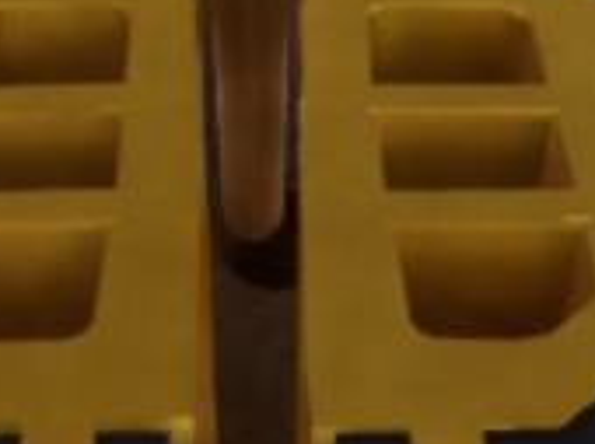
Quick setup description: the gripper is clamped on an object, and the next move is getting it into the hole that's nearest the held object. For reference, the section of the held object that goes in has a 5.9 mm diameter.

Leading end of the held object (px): (253, 229)
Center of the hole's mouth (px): (274, 237)
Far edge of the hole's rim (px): (280, 187)
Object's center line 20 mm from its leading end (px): (251, 61)
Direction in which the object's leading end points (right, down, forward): [0.02, 0.79, 0.61]
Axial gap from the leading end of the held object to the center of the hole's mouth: 0.2 cm
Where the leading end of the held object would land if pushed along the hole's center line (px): (252, 240)

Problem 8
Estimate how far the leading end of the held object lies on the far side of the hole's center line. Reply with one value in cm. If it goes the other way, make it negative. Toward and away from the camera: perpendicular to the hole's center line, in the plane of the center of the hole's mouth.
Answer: -0.1

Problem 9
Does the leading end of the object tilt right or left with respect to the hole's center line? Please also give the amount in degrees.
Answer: Right, 5°

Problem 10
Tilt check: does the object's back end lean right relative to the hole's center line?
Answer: No

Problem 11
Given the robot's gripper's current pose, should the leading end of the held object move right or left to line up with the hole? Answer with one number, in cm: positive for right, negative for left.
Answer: 0.2

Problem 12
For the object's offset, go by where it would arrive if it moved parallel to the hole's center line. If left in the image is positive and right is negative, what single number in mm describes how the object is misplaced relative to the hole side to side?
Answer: +2 mm

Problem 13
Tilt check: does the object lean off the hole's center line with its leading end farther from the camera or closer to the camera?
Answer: Closer

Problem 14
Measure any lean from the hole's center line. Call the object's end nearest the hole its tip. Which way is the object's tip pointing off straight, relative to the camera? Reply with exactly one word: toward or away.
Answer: toward
